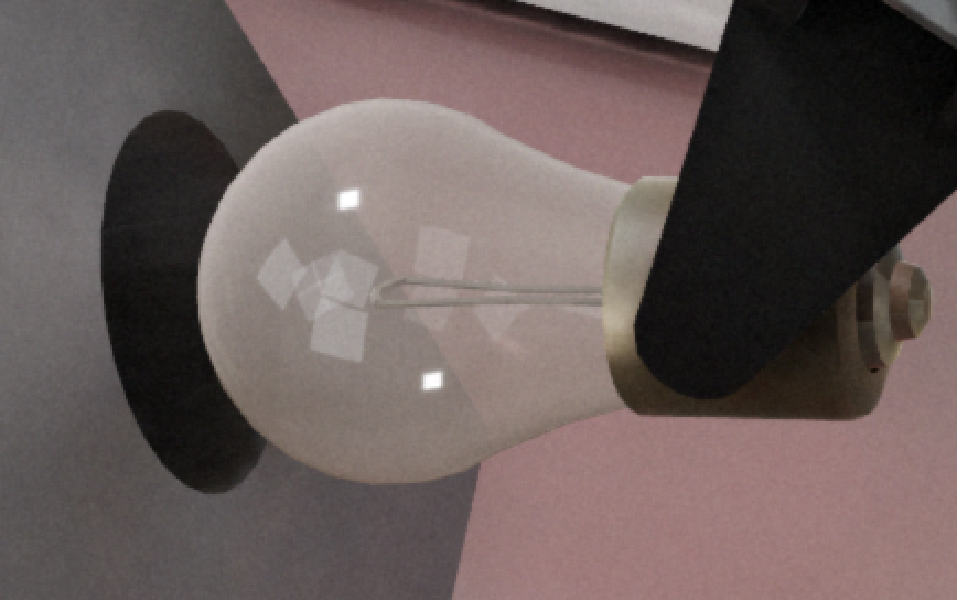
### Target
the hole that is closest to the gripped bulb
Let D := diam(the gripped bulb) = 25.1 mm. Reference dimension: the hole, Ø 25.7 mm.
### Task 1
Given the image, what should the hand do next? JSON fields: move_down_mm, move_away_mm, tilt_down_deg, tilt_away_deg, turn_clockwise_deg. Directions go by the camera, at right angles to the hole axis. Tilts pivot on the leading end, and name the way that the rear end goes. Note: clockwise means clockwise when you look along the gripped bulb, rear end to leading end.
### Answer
{"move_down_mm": 0.7, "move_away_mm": 3.5, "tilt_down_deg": -9, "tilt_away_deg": -4, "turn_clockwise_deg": 0}
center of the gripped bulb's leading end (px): (211, 288)
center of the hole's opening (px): (193, 301)
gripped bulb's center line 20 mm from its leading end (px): (498, 293)
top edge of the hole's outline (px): (165, 109)
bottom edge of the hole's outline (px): (221, 493)
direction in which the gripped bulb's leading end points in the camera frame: [-0.95, -0.01, 0.31]
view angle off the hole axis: 63°
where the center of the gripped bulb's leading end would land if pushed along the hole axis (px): (169, 294)
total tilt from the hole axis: 10°
